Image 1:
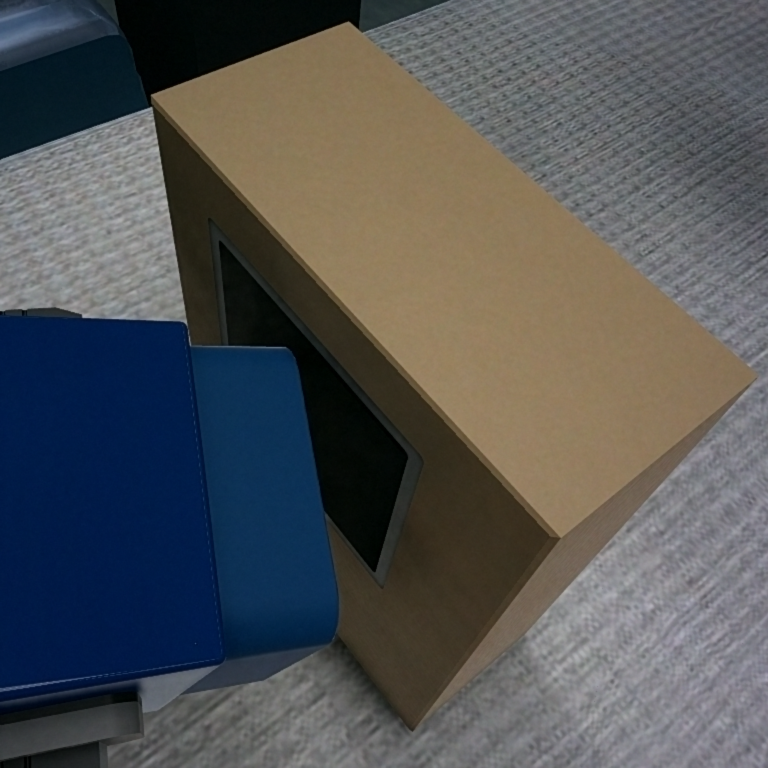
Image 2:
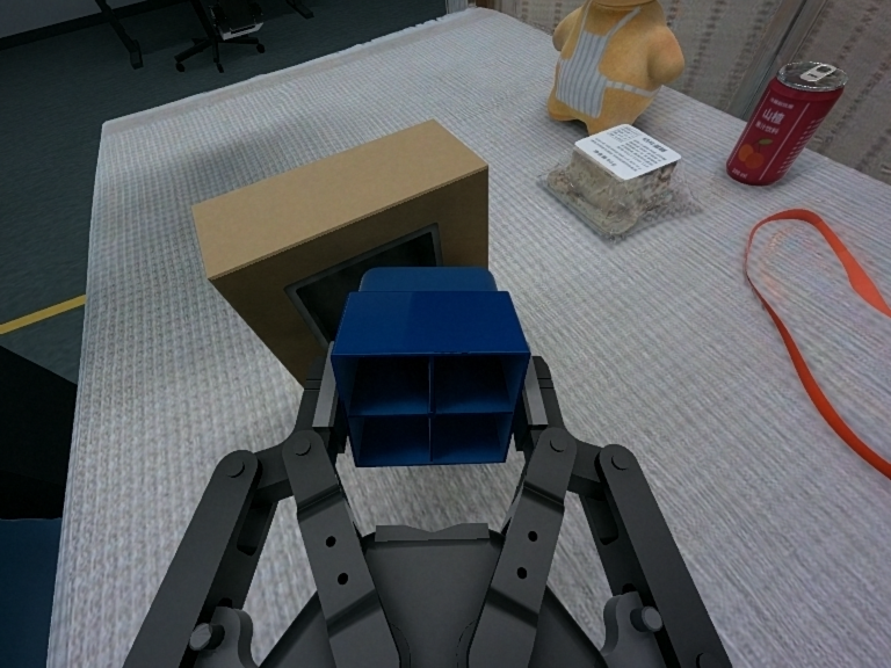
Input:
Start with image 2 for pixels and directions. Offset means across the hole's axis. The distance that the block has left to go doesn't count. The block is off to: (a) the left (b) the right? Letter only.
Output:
b
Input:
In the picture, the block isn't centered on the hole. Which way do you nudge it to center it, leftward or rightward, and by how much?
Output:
Leftward, 15.2 mm
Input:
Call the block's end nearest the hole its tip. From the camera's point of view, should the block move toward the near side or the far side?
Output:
Toward the near side.
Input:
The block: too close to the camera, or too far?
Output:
Too far
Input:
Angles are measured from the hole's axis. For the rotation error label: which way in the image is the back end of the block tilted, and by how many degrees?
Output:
Left, 20°
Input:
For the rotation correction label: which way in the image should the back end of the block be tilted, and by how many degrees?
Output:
Right, 20°
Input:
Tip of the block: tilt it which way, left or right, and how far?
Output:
20° to the left
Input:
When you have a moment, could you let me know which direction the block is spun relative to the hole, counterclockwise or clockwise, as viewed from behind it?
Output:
Clockwise
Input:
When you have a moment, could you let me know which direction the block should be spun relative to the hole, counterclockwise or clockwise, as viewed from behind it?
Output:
Counterclockwise
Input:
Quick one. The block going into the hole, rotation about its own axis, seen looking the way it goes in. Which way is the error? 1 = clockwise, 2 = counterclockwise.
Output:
1
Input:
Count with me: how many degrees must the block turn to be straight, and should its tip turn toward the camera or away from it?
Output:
21 degrees, toward the camera.
